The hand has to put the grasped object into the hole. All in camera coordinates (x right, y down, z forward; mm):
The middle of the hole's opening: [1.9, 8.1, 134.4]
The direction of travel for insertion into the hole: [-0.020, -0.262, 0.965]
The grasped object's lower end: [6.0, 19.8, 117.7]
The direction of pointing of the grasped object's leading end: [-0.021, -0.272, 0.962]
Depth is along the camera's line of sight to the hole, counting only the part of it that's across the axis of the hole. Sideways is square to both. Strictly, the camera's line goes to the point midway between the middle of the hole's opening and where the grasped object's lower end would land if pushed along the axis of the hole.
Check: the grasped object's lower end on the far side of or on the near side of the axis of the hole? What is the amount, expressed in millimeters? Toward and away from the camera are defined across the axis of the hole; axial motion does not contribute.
Far side, 7.3 mm

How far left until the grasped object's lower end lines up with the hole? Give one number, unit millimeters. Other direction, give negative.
2.8

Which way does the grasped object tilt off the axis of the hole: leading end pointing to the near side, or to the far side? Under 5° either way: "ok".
ok
